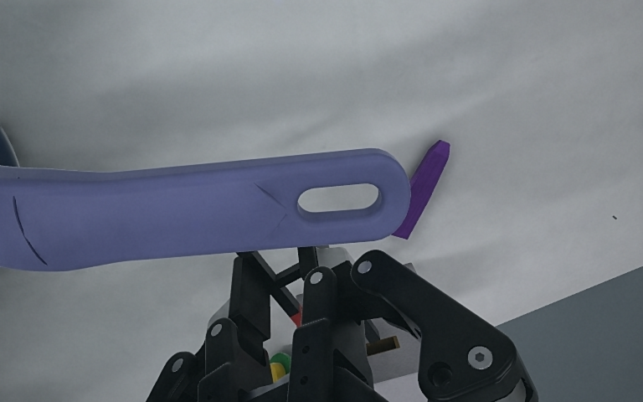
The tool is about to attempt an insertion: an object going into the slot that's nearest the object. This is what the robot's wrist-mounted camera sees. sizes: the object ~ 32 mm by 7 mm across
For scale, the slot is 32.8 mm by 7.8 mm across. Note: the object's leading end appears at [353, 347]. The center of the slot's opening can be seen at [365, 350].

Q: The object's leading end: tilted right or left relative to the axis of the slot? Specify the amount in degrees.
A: 14° right
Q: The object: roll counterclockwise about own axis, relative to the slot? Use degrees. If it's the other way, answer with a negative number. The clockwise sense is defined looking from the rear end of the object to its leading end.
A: -1
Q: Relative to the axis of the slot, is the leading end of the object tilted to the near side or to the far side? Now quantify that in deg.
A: 4° to the near side
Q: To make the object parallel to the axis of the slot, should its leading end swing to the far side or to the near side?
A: far side
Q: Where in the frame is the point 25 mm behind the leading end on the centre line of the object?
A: [330, 317]
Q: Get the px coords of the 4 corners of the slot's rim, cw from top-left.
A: [336, 352], [392, 336], [396, 348], [338, 363]
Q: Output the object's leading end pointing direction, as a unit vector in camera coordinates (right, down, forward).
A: [0.51, 0.77, 0.38]
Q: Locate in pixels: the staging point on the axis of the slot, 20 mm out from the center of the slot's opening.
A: [357, 324]
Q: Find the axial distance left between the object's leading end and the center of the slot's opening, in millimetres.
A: 5.6
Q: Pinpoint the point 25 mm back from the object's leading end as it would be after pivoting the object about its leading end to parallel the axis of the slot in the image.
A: [341, 314]
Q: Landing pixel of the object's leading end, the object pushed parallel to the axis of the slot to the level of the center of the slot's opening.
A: [356, 354]
